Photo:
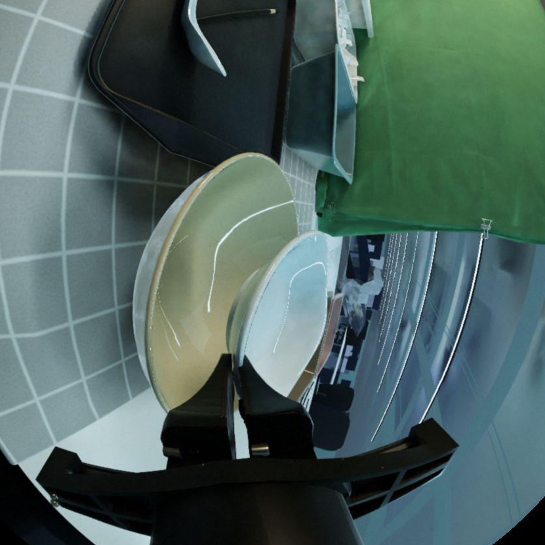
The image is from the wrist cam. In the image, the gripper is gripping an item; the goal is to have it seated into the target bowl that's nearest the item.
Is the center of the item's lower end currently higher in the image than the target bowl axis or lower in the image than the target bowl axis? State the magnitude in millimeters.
13 mm lower
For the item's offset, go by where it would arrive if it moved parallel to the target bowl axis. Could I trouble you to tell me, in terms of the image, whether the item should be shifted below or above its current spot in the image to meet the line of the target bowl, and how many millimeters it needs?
Above, 13 mm
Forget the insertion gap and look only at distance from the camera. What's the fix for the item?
Move it away from the camera.
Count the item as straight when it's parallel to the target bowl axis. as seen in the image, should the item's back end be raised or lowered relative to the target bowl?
it should be raised.
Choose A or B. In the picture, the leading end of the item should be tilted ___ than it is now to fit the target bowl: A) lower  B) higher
A
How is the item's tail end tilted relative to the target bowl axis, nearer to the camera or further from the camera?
nearer
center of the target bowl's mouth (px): (255, 298)
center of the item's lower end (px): (258, 316)
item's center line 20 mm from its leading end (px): (281, 323)
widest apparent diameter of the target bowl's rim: 275 px
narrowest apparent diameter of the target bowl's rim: 131 px
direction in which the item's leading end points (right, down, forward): [-0.84, -0.14, 0.52]
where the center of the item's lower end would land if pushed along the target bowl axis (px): (245, 312)
